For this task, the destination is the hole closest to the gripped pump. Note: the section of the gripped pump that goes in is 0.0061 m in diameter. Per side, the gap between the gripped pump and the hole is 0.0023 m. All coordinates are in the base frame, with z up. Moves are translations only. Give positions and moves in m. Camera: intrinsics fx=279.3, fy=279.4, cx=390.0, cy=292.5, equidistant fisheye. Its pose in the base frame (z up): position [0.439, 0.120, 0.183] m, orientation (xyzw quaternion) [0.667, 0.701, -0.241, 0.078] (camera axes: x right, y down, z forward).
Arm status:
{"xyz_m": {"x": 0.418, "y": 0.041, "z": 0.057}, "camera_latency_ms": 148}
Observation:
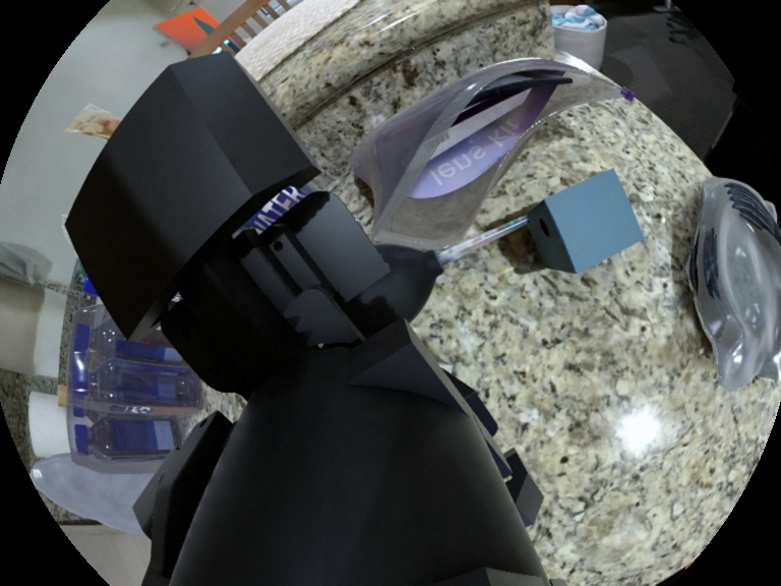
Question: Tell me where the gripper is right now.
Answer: {"x": 0.418, "y": 0.041, "z": 0.057}
